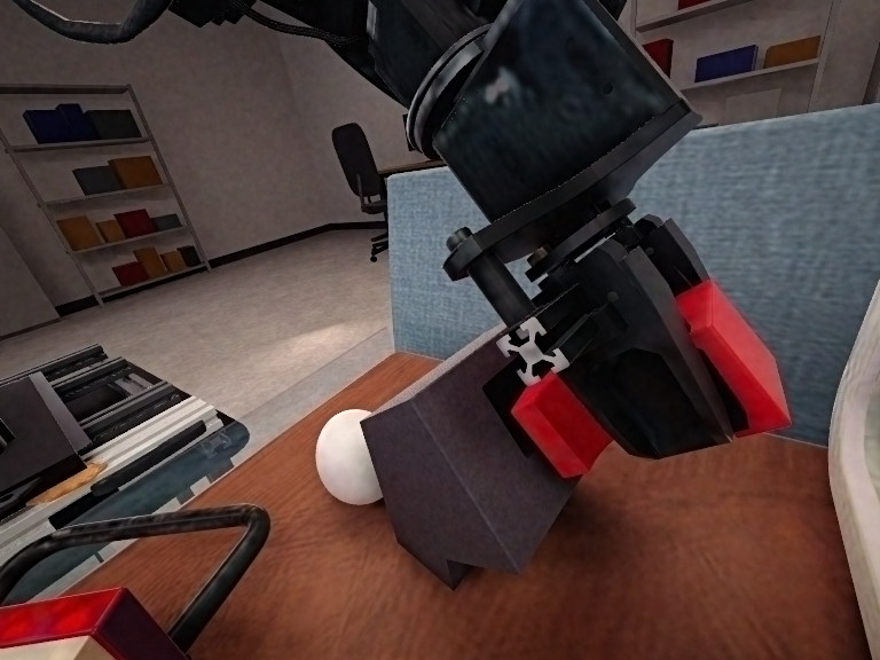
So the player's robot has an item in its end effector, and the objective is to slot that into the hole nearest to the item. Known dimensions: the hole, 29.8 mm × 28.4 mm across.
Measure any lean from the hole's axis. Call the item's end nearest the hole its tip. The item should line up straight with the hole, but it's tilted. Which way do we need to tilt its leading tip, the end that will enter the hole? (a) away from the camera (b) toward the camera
a

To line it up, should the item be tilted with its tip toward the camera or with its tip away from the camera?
Tilt it 5° with its tip away from the camera.

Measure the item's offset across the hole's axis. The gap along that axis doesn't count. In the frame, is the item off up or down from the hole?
down

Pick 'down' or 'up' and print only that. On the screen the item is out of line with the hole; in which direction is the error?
down

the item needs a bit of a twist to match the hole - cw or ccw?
cw

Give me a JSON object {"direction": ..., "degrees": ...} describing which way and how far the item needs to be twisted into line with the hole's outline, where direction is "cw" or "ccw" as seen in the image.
{"direction": "cw", "degrees": 6}

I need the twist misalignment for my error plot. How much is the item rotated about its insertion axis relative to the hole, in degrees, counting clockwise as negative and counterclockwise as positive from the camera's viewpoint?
6°

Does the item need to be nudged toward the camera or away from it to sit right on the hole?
Toward it

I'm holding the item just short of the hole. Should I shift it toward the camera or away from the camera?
I should shift it toward the camera.

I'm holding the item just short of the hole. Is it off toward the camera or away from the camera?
It's off away from the camera.

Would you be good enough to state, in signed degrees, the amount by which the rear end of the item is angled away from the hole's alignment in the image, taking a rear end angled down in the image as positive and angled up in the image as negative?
-6°
